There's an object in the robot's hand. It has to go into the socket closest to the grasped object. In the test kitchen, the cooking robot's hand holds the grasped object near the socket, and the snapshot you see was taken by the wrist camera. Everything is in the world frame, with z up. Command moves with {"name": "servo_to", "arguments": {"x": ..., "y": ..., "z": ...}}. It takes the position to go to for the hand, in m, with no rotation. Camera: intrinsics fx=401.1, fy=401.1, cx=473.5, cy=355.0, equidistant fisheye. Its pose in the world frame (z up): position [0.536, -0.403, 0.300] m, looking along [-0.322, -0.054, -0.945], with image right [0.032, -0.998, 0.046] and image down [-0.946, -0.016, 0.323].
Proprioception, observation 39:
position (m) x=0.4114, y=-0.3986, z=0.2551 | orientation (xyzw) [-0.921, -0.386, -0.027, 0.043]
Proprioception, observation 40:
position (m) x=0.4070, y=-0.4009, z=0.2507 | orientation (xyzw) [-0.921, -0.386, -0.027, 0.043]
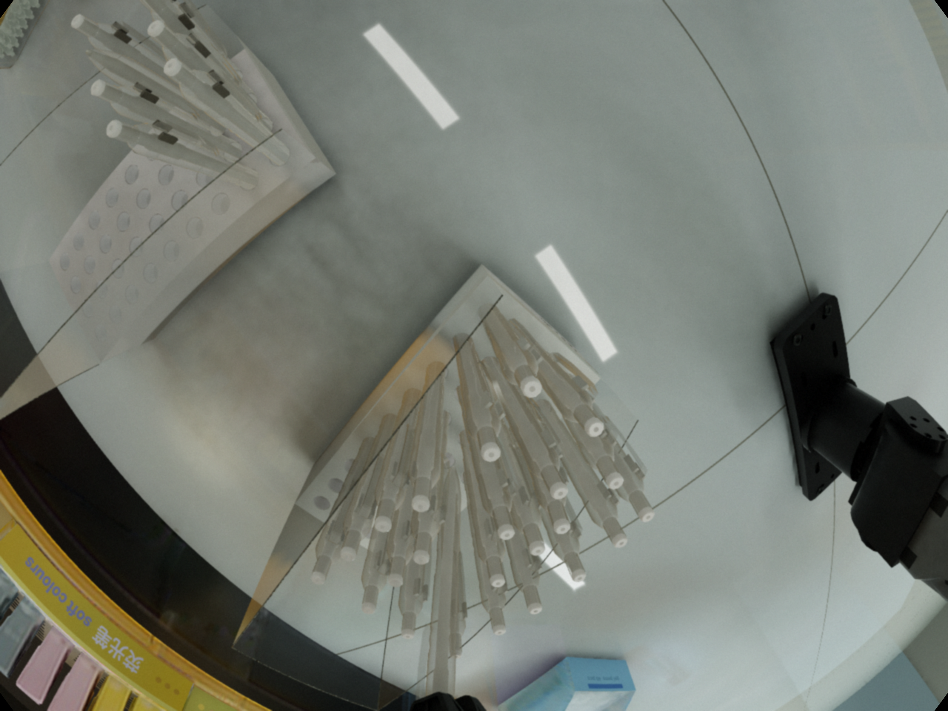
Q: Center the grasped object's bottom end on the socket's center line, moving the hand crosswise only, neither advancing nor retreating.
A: {"name": "servo_to", "arguments": {"x": 0.4026, "y": -0.3968, "z": 0.2507}}
